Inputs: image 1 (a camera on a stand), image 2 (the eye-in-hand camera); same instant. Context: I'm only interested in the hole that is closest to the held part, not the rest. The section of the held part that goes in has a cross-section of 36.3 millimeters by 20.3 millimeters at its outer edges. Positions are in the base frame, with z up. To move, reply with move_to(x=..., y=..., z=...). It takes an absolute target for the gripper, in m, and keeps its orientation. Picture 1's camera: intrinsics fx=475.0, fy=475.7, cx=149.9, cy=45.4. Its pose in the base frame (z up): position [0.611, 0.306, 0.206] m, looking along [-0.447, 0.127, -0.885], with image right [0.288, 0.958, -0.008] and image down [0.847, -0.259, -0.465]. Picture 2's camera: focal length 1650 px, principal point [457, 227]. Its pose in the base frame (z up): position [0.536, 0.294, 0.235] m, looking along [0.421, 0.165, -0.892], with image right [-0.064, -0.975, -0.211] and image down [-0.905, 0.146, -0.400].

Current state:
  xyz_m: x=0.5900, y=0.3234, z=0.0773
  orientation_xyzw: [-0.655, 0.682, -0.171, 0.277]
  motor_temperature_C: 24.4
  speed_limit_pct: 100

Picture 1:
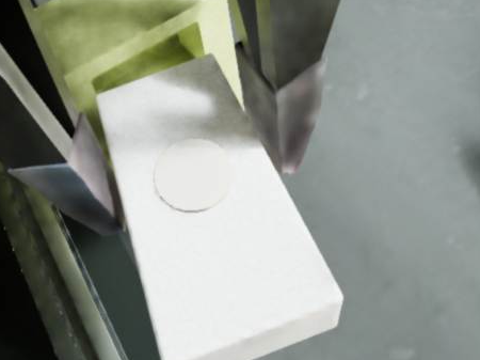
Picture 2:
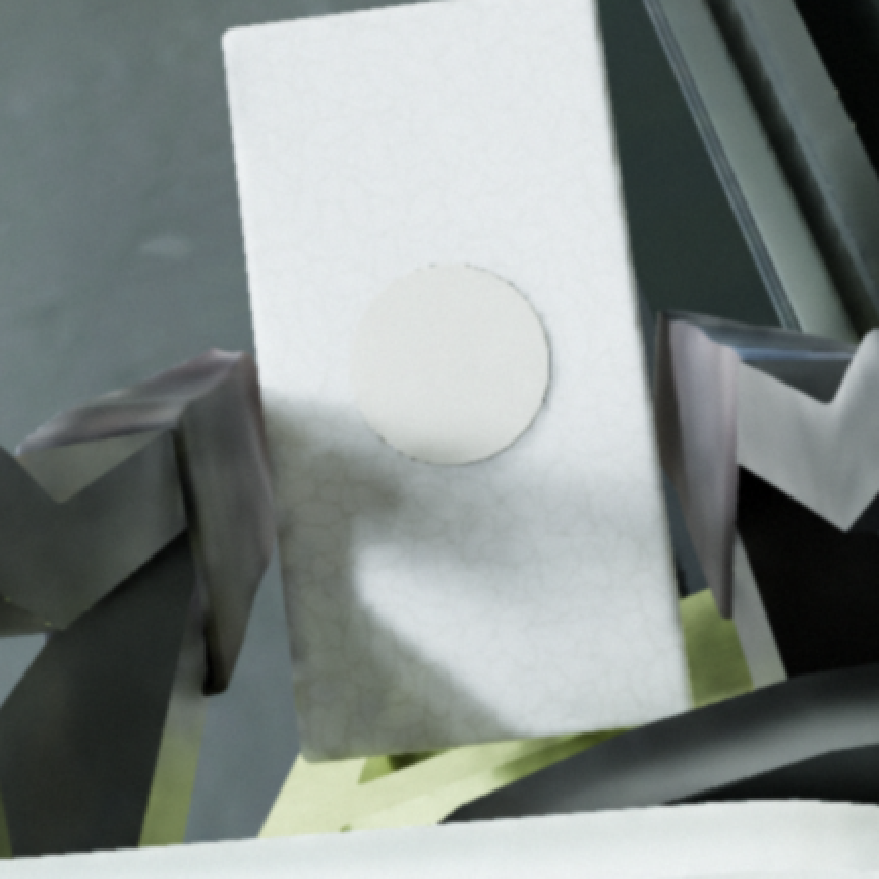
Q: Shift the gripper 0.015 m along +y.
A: move_to(x=0.5900, y=0.3384, z=0.0773)

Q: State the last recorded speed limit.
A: 100%
